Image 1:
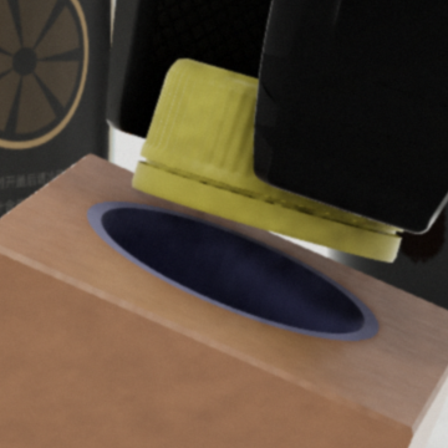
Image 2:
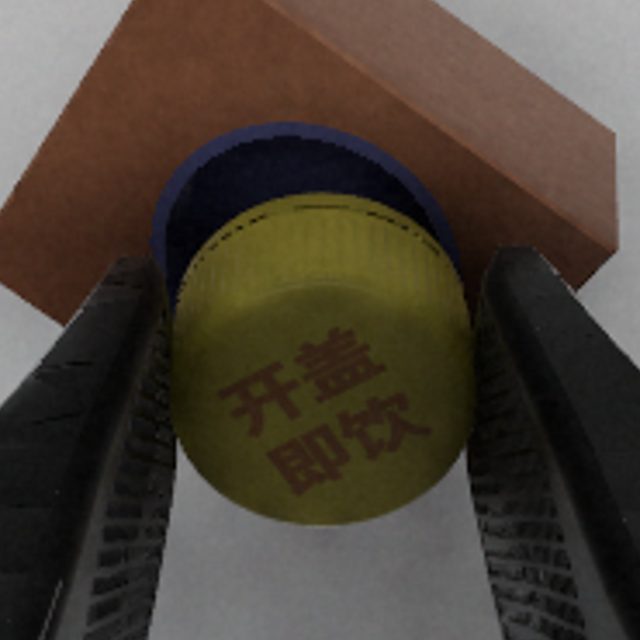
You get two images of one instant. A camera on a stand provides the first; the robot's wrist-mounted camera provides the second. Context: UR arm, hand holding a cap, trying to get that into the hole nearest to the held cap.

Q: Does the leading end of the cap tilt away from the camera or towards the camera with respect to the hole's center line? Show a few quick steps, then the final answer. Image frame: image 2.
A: Leading end at [321, 320]
10 mm back along its center line: [322, 377]
If it were straight, that would be at [300, 376]
The difference has a component of 6.0 px towards the camera
At about 8.15 px/mm, that's 6.0 / 8.15 = 0.7 mm
Its tail end leans asin(0.7 / 10) = 4° that way, so its leading end points away from the camera
=> Away
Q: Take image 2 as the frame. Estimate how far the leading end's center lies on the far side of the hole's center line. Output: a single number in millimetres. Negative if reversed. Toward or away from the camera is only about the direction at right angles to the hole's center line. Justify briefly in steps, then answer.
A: Image 2: leading end at [321, 320], hole at [301, 268]
Image 1: leading end at [262, 224], hole at [233, 269]
Let g be the gap along the axis, d the offset away from image 2's camera, and s the offset to the right in image 2
s ≈ 4.0 mm
In image 2 it looks 4.2 mm out along the axis: 0.55 g + 0.83 d - 0.02 s = 4.2
In image 1 it looks 5.9 mm out along the axis: 0.97 g + 0.04 d + 0.24 s = 5.9
Solving: g = 5.0 mm, d = 1.8 mm
=> +1.8
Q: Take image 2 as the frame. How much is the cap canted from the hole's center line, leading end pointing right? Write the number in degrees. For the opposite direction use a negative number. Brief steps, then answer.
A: Leading end at [321, 320]
10 mm back along its center line: [322, 377]
If it were straight, that would be at [300, 376]
The difference has a component of 21.2 px right
At about 10.16 px/mm, that's 21.2 / 10.16 = 2.1 mm
Its tail end leans asin(2.1 / 10) = 12° that way, so its leading end points left
=> -12
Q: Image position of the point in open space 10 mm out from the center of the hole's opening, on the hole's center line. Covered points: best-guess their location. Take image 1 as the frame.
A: [267, 188]
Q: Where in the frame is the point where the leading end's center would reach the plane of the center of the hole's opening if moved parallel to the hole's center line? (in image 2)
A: [330, 294]
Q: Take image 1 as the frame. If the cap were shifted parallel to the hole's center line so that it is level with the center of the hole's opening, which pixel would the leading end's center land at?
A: [245, 264]
